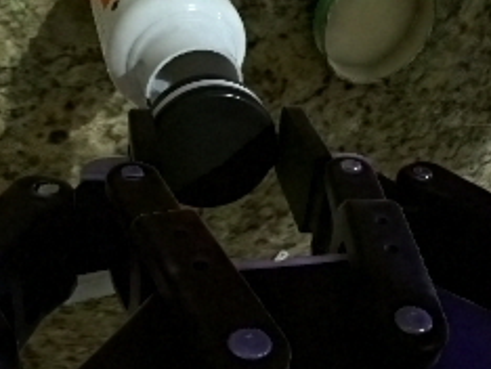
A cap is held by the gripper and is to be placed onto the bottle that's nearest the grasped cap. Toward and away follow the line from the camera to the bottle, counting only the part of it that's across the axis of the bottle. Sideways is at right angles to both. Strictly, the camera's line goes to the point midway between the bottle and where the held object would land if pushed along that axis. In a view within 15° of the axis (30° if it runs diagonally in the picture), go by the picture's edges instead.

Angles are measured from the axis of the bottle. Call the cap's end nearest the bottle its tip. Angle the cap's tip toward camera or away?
toward
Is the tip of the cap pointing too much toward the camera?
No
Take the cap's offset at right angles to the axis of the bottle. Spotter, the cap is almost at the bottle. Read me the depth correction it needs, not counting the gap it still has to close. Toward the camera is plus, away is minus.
+11 mm
